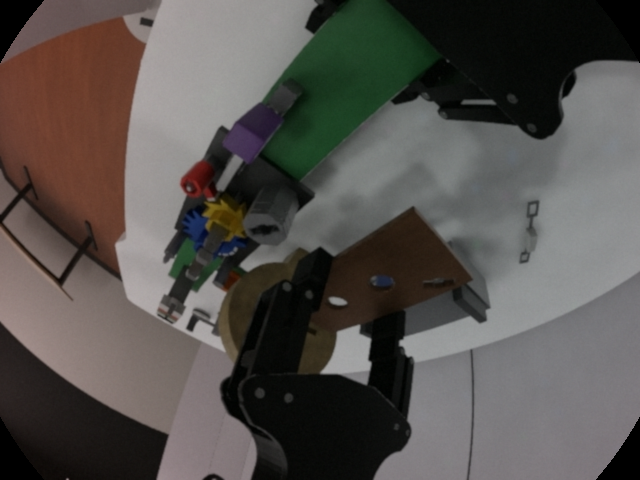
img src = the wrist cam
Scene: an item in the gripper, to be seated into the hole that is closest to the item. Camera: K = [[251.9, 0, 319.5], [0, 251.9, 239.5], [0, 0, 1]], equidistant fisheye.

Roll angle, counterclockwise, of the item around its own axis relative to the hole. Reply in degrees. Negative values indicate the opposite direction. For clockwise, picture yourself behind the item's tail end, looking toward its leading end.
-4.0
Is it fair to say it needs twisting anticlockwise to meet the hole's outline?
Yes
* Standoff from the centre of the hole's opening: 29.4 mm
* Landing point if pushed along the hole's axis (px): [281, 323]
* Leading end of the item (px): [303, 315]
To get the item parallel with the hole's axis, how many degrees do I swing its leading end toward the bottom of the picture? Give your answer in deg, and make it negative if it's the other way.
-1.2
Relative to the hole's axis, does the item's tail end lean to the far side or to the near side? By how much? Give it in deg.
Far side, 1.3°
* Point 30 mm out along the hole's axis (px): [312, 312]
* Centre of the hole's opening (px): [289, 320]
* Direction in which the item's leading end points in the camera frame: [-0.62, 0.45, 0.64]
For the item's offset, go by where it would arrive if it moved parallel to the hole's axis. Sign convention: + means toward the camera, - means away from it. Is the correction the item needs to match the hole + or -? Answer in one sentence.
The correction is -.
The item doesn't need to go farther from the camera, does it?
Yes, it does.
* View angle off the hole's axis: 34.0°
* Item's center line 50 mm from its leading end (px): [358, 291]
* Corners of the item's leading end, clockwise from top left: [272, 293], [332, 328], [331, 333], [270, 298]
